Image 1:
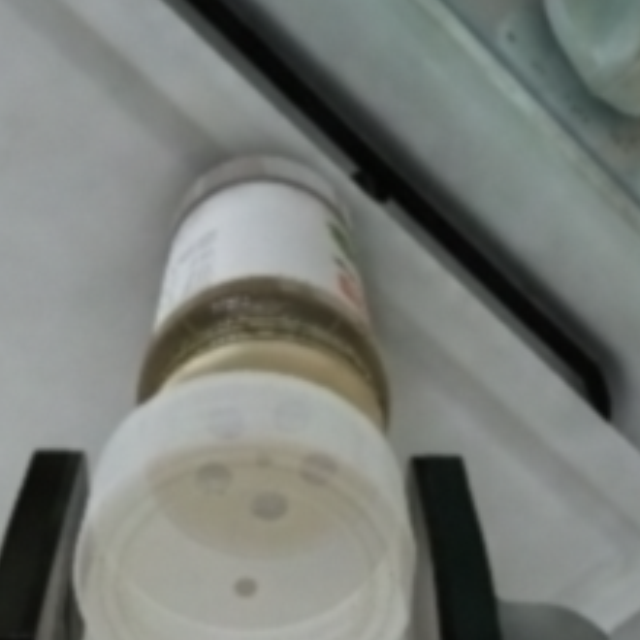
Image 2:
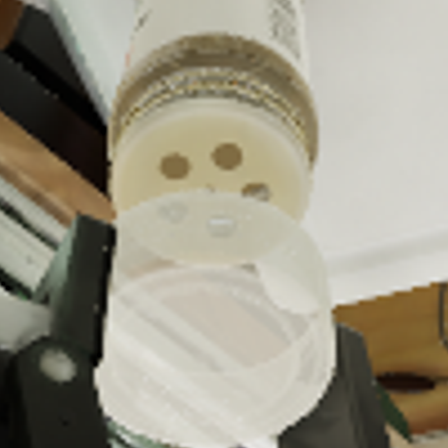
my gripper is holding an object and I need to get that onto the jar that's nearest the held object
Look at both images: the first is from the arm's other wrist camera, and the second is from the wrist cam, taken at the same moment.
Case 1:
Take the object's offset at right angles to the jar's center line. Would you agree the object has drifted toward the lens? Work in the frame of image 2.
No
